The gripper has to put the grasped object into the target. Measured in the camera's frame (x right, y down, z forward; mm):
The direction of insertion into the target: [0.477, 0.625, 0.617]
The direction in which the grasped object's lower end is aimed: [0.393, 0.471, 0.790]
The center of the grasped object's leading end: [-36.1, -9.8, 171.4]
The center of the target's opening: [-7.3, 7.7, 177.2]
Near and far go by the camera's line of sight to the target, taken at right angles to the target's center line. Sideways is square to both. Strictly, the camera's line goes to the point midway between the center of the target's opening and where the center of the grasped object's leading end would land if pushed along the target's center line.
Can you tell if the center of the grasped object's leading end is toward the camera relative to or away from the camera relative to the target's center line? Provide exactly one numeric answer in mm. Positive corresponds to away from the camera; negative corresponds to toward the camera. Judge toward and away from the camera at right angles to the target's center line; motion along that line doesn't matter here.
16.1
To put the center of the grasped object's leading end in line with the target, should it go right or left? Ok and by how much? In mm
right, 10.5 mm
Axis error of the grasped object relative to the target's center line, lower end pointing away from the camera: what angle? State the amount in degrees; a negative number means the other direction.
14
